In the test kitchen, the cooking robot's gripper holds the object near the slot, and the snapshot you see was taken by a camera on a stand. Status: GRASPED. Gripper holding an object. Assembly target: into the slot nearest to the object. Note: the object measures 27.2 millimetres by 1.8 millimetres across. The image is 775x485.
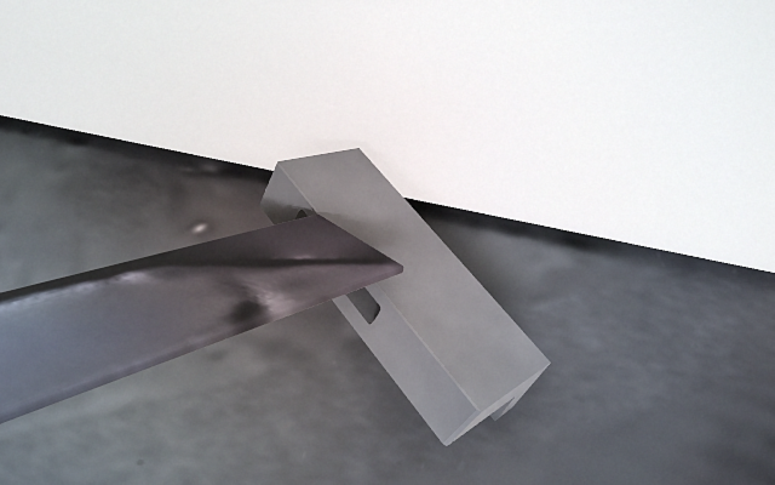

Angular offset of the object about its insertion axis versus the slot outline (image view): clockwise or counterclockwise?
counterclockwise

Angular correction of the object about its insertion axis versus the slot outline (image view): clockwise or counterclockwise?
clockwise

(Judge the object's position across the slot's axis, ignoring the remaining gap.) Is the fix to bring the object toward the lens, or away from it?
Away from the lens, 12.2 mm.

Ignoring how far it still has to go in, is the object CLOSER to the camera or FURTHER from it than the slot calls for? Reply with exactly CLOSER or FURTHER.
CLOSER

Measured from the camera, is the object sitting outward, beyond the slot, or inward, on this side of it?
Inward

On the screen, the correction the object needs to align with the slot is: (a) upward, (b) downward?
(b) downward

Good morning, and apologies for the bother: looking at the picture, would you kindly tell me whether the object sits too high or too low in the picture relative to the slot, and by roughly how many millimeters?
Too high, by 3.3 mm
